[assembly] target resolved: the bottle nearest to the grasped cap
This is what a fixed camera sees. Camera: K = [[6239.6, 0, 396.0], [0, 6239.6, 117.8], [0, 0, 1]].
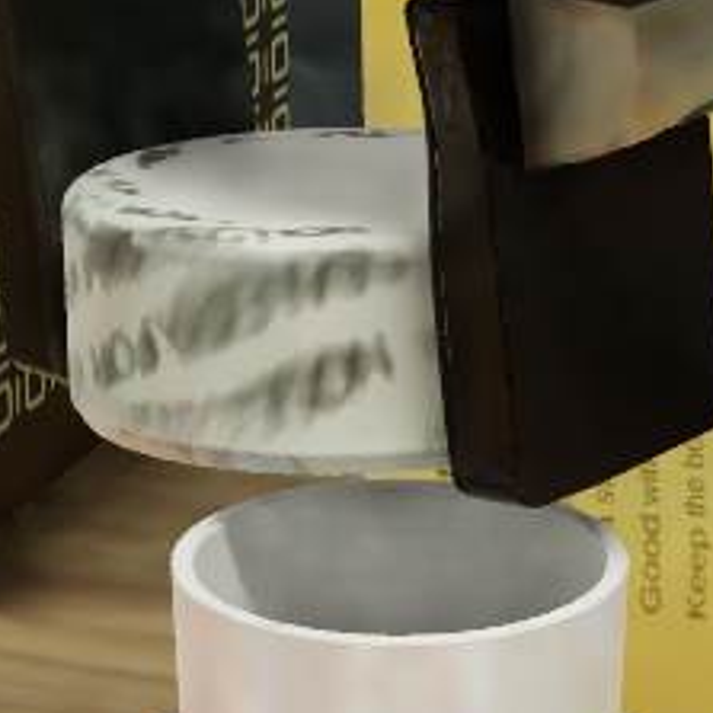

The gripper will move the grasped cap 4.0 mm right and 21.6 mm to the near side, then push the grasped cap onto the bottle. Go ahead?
Not yet. Tilt the grasped cap's top 5 degrees to the near side, pivoting on its lower end. Then make that move, and slide it straight on.
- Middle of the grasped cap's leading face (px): (342, 411)
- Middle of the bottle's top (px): (400, 557)
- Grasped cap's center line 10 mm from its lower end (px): (340, 275)
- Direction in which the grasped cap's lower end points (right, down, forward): [0.01, 0.98, 0.21]
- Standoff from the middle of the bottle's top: 2.8 mm
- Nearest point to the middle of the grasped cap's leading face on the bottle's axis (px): (400, 518)
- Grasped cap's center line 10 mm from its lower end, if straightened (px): (341, 278)
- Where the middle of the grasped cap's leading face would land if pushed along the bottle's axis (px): (342, 448)
